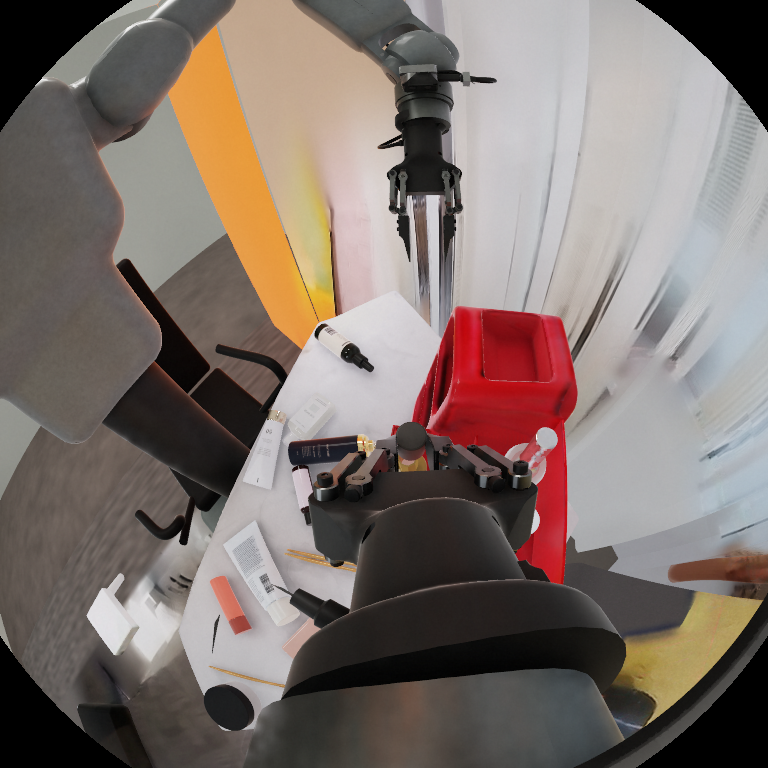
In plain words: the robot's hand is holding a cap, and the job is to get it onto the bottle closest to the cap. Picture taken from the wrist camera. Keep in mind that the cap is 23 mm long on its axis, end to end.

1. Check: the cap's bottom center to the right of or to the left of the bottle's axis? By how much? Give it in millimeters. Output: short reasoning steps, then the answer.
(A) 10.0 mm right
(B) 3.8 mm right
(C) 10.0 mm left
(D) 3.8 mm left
Bottom at (410, 447), bottle at (407, 457)
Gap along the axis ≈ 35.9 mm
Pushed straight on, it lands at (412, 462)
Its miss has a component of 4.5 px to the right
Scale that way ≈ 1.17 px/mm
Offset = 4.5 / 1.17 = 3.8 mm
Answer: B
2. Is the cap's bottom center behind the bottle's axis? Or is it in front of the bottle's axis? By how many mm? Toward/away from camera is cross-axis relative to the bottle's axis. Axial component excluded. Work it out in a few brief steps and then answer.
Bottom at (410, 447), bottle at (407, 457)
Gap along the axis ≈ 35.9 mm
Pushed straight on, it lands at (412, 462)
Its miss has a component of 5.9 px toward the viewer
Scale that way ≈ 1.09 px/mm
Offset = 5.9 / 1.09 = 5.4 mm
Answer: 5.4 mm in front
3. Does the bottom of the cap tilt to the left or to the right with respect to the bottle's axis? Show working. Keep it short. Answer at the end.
Bottom at (410, 447)
20 mm back along its center line: (411, 437)
If it were straight, that would be at (409, 436)
The difference has a component of 2.0 px to the right
At about 1.45 px/mm, that's 2.0 / 1.45 = 1.4 mm
Its rear end leans asin(1.4 / 20) = 4° that way, so its bottom points to the left
Answer: Left
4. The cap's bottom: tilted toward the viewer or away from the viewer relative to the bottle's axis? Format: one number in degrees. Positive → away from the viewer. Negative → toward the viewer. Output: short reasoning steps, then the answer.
Bottom at (410, 447)
20 mm back along its center line: (411, 437)
If it were straight, that would be at (409, 436)
The difference has a component of 0.7 px toward the viewer
At about 1.32 px/mm, that's 0.7 / 1.32 = 0.5 mm
Its rear end leans asin(0.5 / 20) = 1° that way, so its bottom points away from the viewer
Answer: 1
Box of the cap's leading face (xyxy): [395, 433, 425, 461]
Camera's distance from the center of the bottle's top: 27.4 cm
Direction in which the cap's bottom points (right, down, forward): [0.05, 0.53, 0.84]
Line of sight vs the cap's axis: 21 deg
